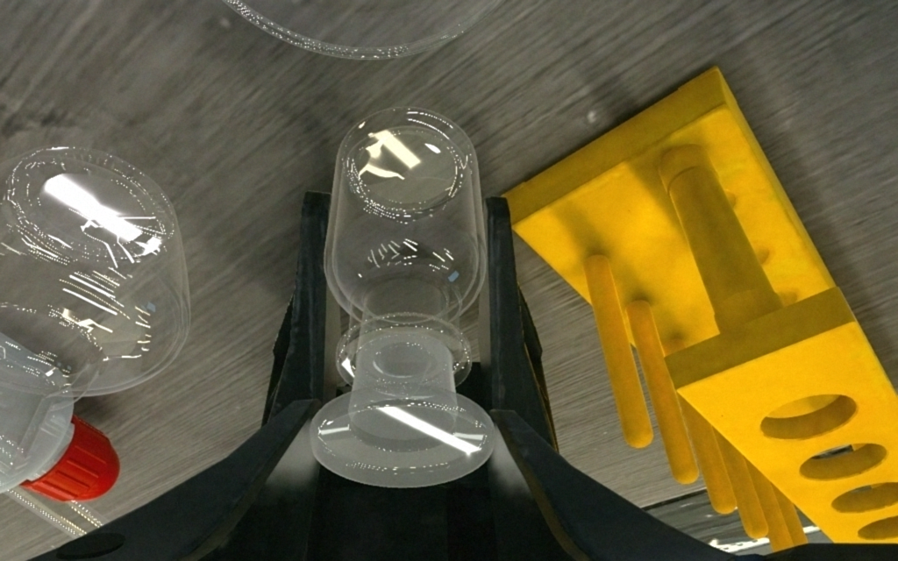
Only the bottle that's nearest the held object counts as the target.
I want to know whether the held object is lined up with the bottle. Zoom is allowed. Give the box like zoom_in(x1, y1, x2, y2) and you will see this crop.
zoom_in(240, 250, 540, 550)
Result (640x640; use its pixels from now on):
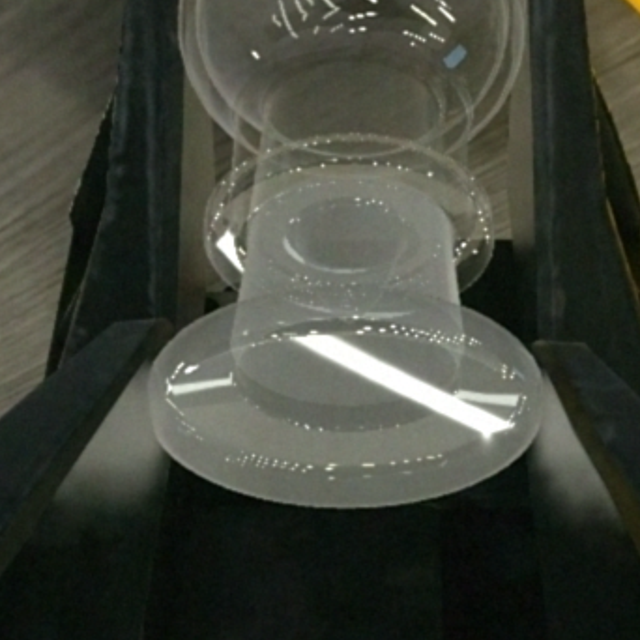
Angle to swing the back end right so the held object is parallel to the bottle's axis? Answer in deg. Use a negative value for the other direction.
1
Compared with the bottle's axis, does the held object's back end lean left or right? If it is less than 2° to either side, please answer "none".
none
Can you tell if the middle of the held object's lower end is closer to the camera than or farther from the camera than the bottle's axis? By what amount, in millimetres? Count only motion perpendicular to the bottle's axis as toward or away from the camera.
closer, 8 mm
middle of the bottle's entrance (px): [349, 248]
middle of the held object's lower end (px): [351, 234]
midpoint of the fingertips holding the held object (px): [348, 315]
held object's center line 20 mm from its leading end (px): [346, 403]
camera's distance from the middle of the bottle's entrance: 15.9 cm
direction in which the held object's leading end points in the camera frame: [-0.02, -0.74, 0.67]
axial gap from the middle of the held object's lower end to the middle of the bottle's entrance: 4 mm
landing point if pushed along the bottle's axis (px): [351, 205]
